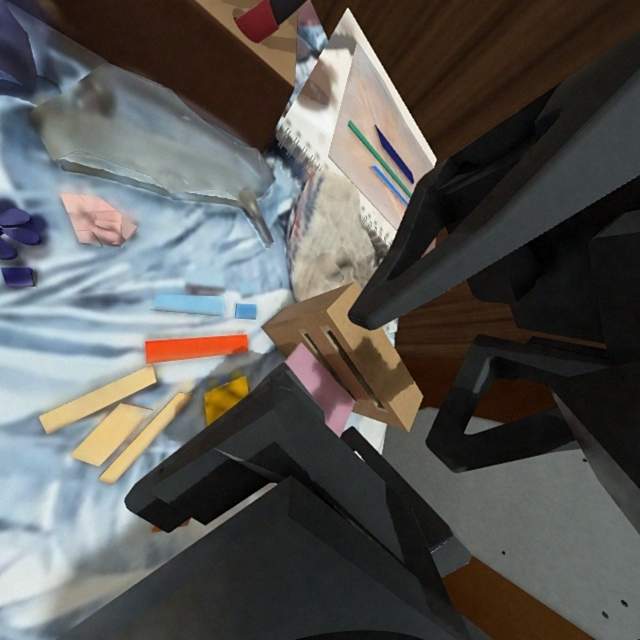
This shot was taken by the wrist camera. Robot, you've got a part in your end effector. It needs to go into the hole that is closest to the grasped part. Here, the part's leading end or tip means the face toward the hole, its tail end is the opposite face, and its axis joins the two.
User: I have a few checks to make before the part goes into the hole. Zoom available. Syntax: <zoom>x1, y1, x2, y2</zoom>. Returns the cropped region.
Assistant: <zoom>250, 290, 400, 440</zoom>
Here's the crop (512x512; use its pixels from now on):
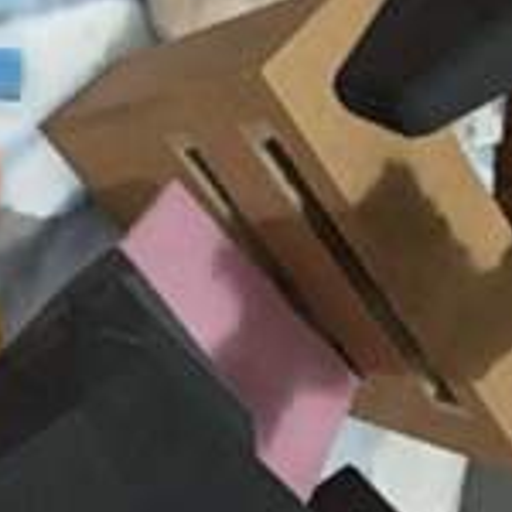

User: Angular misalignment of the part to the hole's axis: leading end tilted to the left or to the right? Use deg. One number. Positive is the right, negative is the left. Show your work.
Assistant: Leading end at (267, 284)
20 mm back along its center line: (225, 356)
If it were straight, that would be at (215, 352)
The difference has a component of 10.4 px to the right
At about 4.72 px/mm, that's 10.4 / 4.72 = 2.2 mm
Its tail end leans asin(2.2 / 20) = 6° that way, so its leading end points to the left
=> -6

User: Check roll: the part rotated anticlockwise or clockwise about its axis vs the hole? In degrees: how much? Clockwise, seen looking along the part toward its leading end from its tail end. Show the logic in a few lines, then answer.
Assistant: Across its leading end, its midline runs from (171, 180) to (354, 377)
Matched to the hole, that would run from (180, 178) to (344, 376)
So it's rolled about 6° anticlockwise
=> 6° anticlockwise

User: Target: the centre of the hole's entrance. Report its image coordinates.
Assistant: (275, 271)

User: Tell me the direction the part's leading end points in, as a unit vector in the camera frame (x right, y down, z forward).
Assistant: [0.48, -0.62, 0.61]

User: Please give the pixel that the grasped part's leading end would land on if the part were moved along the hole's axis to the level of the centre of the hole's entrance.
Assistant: (275, 274)
